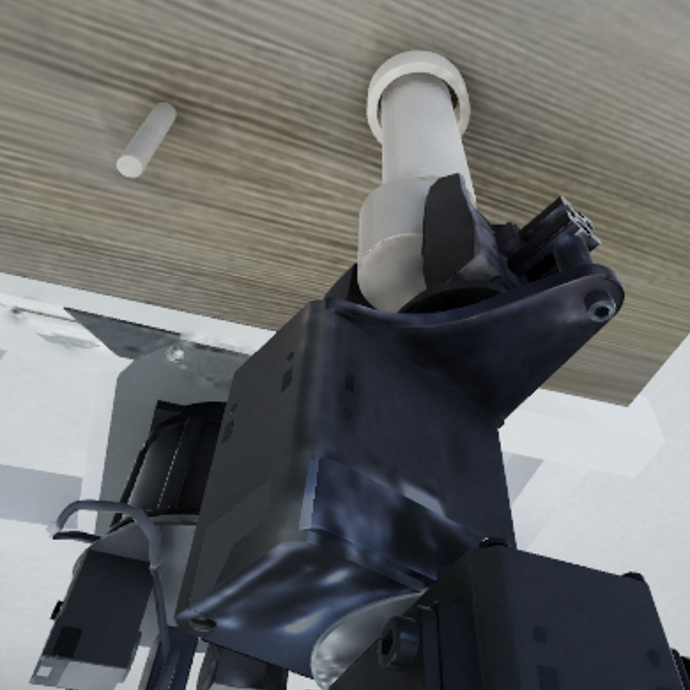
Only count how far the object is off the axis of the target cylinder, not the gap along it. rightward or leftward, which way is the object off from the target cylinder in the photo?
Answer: leftward
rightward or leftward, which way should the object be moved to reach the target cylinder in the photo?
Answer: rightward
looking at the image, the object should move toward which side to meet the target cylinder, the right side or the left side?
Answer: the right side
